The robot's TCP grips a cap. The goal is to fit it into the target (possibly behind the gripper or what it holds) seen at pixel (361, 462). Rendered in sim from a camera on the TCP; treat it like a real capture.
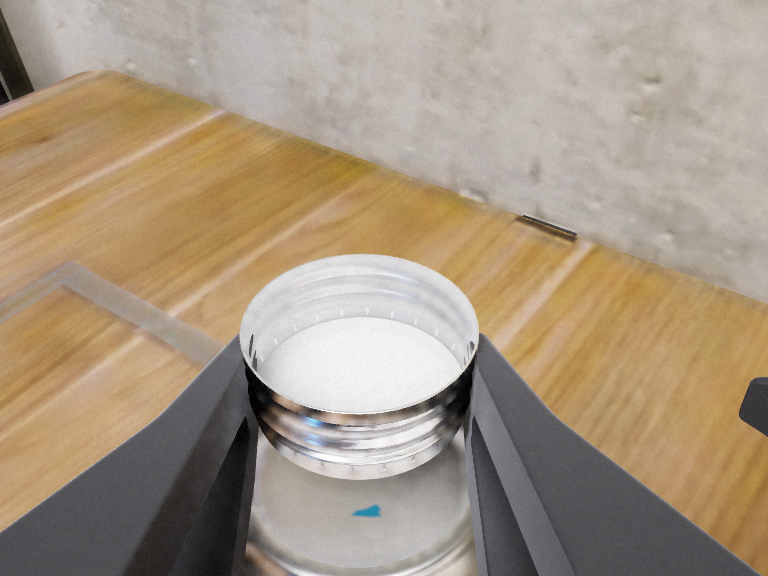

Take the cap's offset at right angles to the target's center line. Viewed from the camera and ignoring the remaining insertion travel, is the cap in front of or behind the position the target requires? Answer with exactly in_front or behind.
in_front

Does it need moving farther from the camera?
Yes.

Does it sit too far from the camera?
No.

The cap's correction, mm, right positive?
-0.6 mm

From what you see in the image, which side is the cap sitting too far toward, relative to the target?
The right

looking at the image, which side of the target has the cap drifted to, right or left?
right
